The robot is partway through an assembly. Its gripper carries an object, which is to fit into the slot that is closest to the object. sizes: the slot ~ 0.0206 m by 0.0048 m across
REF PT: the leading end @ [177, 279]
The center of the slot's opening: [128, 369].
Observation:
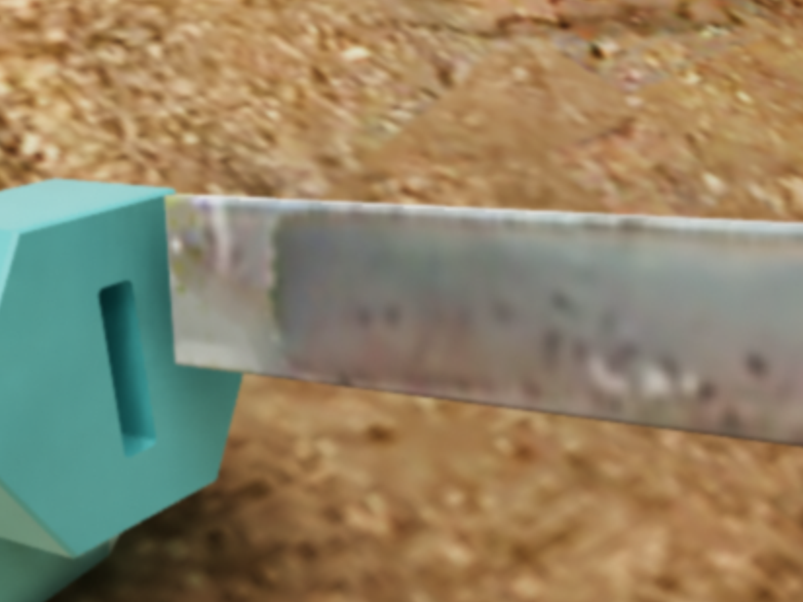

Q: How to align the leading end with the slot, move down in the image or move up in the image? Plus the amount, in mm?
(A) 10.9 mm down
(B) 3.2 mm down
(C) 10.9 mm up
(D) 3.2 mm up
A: A
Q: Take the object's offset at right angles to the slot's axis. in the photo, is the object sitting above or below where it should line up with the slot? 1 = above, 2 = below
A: 1
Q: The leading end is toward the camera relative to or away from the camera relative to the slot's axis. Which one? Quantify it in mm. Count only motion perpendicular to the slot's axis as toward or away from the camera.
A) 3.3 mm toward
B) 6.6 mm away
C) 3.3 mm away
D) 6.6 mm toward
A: A
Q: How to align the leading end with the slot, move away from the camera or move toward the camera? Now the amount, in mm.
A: Away, 3.3 mm
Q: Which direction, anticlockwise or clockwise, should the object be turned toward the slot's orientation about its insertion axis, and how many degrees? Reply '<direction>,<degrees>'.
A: anticlockwise,7.4
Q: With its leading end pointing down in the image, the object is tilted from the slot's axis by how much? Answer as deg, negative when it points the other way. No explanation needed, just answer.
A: 1.8
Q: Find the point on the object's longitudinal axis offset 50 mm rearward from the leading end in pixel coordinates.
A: [580, 315]
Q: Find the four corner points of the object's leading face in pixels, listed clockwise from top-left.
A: [161, 195], [182, 193], [192, 360], [172, 365]
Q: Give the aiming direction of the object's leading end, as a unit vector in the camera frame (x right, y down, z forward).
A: [-0.89, -0.08, 0.45]
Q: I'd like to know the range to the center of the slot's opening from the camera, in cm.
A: 15.0 cm
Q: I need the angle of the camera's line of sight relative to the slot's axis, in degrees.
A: 42.8°
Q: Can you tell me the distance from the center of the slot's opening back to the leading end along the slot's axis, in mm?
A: 8.5 mm
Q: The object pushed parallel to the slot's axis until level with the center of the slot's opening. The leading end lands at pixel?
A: [123, 272]
